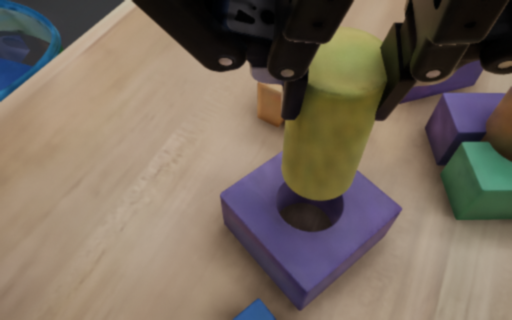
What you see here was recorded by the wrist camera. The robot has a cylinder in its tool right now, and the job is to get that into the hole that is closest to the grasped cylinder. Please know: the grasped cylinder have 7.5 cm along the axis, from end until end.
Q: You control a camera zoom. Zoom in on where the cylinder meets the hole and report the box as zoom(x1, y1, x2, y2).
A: zoom(150, 0, 430, 280)
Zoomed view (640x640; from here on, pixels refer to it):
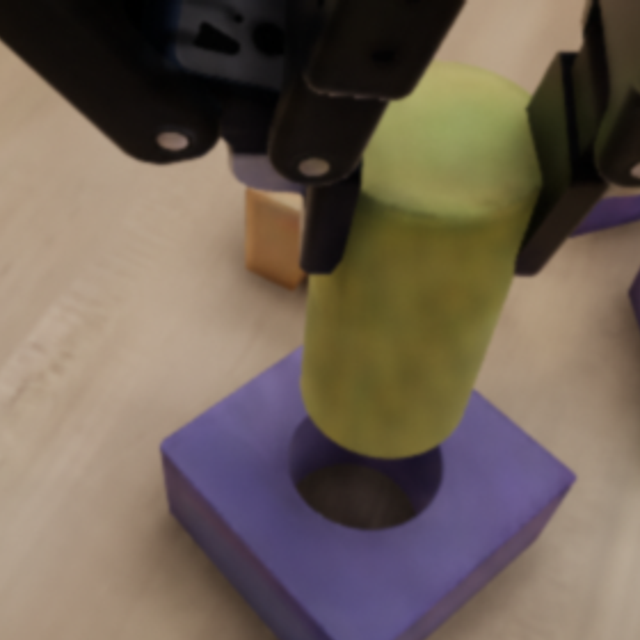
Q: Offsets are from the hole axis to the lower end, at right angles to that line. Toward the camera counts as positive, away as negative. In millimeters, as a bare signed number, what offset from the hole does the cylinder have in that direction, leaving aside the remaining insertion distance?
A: -4.0
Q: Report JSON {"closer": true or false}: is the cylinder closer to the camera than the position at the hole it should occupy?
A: {"closer": false}
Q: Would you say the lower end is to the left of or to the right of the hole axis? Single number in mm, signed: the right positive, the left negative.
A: 0.4
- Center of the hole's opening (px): (364, 459)
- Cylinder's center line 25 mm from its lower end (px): (397, 321)
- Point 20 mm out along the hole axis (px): (374, 416)
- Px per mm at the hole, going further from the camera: 3.4
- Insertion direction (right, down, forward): [0.00, 0.58, 0.81]
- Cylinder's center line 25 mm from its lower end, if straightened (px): (398, 319)
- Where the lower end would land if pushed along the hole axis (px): (369, 446)
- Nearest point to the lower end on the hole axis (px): (377, 400)
